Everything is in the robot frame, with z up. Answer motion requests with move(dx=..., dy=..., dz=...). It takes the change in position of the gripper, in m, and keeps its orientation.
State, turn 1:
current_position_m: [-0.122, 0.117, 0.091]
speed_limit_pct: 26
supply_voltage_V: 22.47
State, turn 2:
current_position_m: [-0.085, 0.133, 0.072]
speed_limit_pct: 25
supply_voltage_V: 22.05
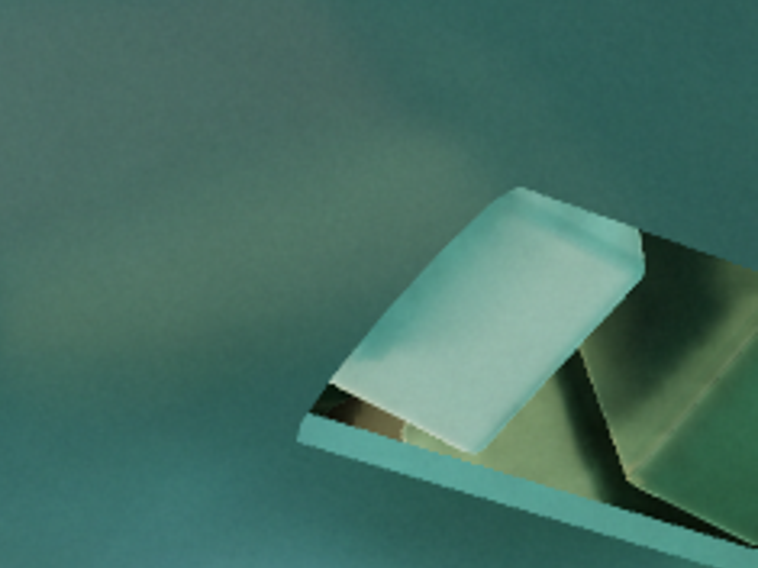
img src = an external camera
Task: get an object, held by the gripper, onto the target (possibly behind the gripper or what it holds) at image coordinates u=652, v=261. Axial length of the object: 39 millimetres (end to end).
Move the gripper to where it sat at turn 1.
move(dx=-0.037, dy=-0.016, dz=0.019)

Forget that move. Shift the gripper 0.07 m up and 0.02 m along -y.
move(dx=0.000, dy=-0.020, dz=0.070)

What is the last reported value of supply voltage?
22.05 V

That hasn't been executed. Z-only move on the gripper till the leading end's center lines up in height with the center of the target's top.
move(dx=0.000, dy=0.000, dz=-0.007)
